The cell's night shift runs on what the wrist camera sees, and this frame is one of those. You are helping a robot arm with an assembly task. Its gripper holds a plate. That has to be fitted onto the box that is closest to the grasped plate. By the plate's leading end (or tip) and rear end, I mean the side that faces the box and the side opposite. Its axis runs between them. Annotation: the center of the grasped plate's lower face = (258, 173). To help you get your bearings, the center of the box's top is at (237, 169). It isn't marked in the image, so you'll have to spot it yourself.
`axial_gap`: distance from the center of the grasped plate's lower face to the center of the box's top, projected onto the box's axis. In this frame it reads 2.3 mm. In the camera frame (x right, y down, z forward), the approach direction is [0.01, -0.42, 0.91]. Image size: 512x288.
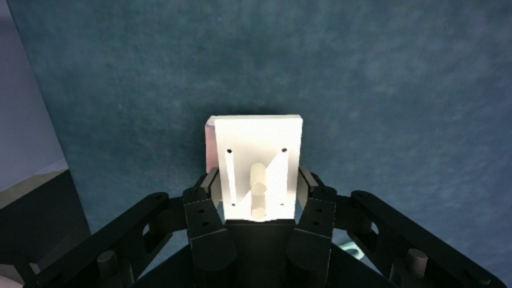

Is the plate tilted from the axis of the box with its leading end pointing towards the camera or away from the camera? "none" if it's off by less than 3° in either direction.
none
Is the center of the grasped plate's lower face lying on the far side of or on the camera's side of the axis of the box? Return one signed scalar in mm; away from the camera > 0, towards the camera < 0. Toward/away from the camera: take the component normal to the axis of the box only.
0.8
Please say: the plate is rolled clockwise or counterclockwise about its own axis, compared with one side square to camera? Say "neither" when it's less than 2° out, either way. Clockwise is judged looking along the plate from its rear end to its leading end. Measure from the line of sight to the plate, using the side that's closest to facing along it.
neither
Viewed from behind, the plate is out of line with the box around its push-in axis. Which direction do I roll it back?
Clockwise
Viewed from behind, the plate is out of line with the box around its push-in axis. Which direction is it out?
Counterclockwise
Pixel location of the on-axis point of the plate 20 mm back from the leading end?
(259, 189)
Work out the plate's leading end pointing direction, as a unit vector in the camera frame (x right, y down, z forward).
[0.00, -0.41, 0.91]
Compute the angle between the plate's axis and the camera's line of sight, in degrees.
33
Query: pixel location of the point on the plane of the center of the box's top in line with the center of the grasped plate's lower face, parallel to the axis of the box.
(258, 172)
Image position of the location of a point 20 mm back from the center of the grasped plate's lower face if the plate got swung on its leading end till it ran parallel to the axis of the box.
(258, 189)
